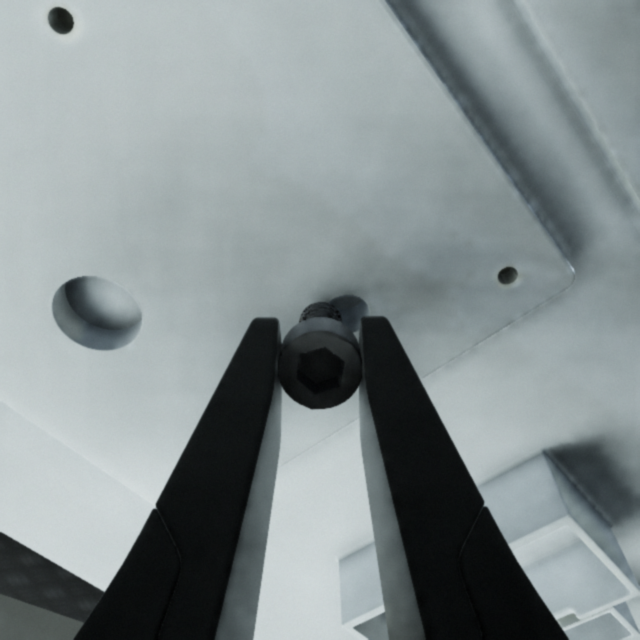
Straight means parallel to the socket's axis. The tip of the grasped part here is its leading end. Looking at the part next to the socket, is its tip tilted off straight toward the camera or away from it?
Its tip is tilted off away from the camera.

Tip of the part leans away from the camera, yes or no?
Yes

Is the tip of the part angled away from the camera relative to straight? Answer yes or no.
yes

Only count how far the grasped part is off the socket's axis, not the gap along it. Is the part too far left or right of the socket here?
left

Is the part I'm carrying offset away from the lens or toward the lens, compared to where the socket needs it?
It's offset toward the lens.

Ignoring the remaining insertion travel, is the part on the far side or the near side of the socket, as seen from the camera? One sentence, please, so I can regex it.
It is on the near side.
